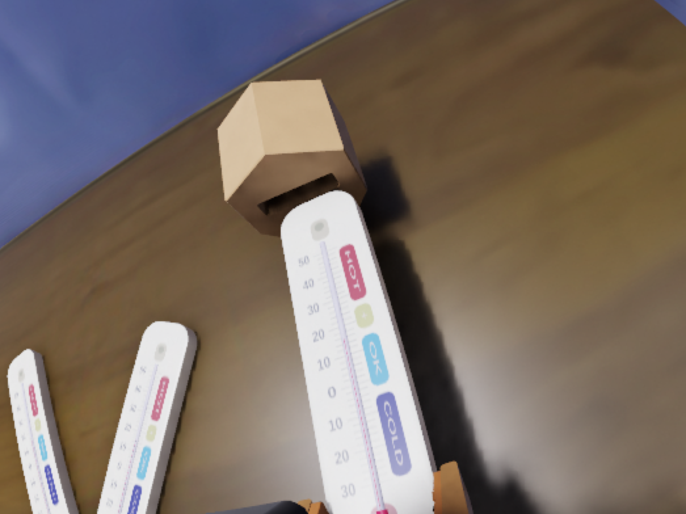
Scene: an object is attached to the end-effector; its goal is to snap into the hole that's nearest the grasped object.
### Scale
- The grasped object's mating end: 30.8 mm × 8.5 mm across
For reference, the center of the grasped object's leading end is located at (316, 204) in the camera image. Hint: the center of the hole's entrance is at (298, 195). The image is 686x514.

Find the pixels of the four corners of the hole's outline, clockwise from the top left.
(256, 205), (332, 172), (340, 186), (267, 216)
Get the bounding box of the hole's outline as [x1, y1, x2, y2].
[256, 172, 340, 216]
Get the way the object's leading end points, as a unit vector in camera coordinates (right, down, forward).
[-0.13, -0.76, 0.63]
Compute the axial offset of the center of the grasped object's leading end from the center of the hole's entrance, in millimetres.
2.9
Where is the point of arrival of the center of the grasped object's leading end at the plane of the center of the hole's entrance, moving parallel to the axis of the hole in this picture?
(315, 199)
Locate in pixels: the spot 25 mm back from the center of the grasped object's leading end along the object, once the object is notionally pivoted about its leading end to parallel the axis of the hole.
(330, 259)
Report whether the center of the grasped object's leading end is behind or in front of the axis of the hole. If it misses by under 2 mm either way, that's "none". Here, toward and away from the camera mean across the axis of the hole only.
behind
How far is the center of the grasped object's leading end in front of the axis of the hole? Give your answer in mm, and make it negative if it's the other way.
-4.8
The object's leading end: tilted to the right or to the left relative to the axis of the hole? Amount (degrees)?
0°
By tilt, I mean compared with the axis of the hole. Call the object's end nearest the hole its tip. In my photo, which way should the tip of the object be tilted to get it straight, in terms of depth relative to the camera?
Toward the camera
